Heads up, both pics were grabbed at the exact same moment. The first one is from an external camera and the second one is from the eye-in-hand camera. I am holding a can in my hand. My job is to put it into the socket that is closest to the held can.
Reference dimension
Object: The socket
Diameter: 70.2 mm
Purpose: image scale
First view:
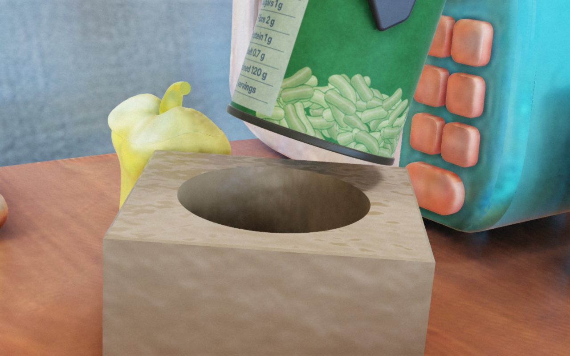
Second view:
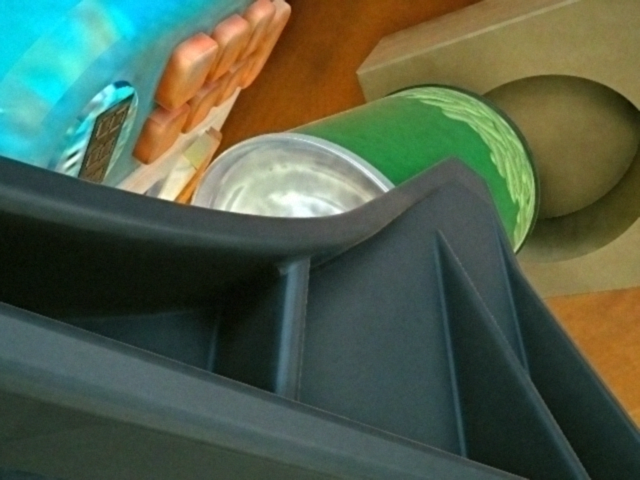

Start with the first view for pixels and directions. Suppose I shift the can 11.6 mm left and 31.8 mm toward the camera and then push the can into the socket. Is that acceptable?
No. Swing the can's tail end 14° left and 12° toward the camera, pivoting on its leading end. Then make that move, and push it straight in.

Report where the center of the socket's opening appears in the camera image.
(274, 196)

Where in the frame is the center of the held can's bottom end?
(309, 137)

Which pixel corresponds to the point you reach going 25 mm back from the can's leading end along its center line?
(329, 76)

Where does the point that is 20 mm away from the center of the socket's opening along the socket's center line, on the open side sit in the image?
(277, 144)

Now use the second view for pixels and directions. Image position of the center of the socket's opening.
(538, 178)

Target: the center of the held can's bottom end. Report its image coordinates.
(432, 188)

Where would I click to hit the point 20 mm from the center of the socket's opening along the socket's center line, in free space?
(540, 207)

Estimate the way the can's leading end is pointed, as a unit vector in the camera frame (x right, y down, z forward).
[0.54, -0.35, 0.77]

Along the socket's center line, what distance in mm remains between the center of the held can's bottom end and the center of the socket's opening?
14.1 mm

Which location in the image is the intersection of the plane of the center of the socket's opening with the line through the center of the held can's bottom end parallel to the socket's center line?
(437, 170)

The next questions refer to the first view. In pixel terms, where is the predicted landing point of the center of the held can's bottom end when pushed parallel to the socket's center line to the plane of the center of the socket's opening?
(306, 171)

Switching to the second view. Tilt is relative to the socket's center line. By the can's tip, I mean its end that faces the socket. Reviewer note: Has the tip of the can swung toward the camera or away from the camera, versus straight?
The tip has swung 10° away from the camera.

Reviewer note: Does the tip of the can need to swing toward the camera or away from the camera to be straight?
The tip needs to swing 10° toward the camera.
